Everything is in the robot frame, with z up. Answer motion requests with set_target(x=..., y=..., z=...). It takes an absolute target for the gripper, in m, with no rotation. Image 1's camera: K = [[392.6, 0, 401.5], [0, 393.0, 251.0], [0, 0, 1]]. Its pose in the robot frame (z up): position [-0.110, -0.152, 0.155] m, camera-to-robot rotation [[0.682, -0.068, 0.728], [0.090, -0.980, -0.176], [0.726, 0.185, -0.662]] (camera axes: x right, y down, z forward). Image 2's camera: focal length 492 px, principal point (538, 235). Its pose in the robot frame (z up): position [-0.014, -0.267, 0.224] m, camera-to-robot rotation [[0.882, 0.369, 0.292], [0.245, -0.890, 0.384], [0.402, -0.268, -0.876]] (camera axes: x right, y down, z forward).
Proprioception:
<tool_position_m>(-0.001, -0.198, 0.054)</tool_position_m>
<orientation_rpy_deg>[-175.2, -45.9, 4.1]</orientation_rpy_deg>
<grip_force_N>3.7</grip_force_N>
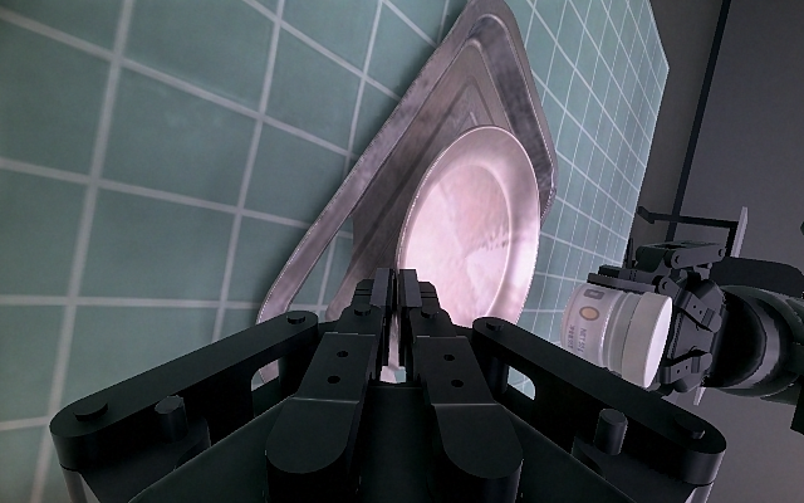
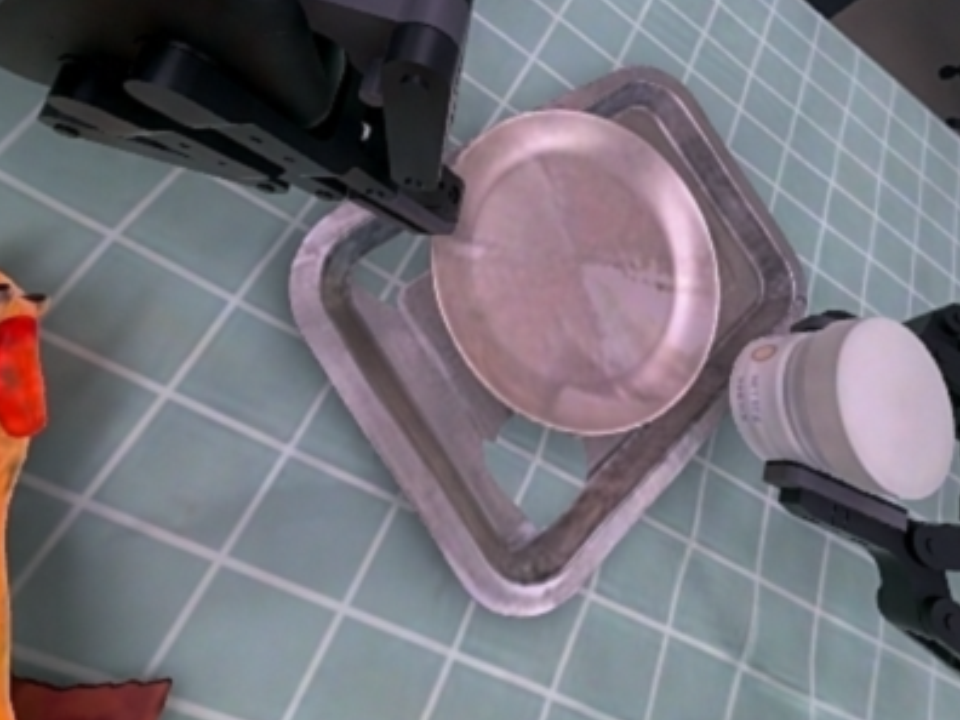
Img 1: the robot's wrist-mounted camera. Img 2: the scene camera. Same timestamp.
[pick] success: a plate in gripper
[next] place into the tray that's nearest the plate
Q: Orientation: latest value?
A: [-175.2, -45.9, 4.1]

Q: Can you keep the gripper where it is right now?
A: set_target(x=-0.001, y=-0.198, z=0.054)
